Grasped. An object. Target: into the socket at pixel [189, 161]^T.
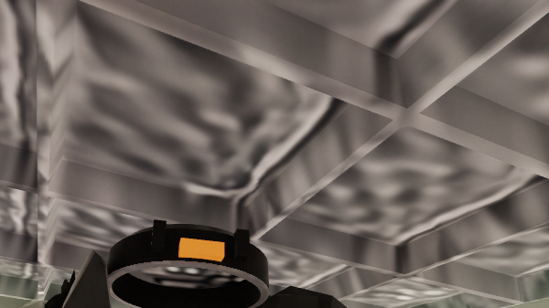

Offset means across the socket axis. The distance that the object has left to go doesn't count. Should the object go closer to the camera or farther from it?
Closer
